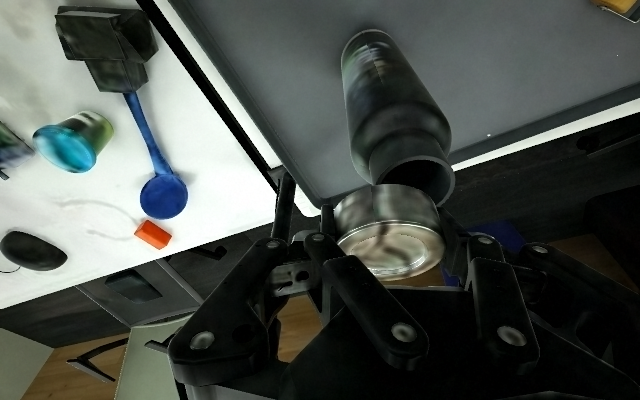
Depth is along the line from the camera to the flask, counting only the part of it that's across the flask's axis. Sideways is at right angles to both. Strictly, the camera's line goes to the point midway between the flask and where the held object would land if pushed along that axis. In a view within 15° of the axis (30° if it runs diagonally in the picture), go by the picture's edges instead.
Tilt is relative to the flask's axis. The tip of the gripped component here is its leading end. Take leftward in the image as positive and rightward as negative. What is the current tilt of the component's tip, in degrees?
-3°
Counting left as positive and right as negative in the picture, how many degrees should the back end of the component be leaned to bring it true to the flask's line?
-3°
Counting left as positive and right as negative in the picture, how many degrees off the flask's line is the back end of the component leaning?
3°
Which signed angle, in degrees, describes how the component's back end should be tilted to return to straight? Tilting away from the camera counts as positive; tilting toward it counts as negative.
-6°
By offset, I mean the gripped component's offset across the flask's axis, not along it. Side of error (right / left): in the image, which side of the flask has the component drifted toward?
Left
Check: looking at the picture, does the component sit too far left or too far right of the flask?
Too far left
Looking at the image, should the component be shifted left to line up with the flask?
No
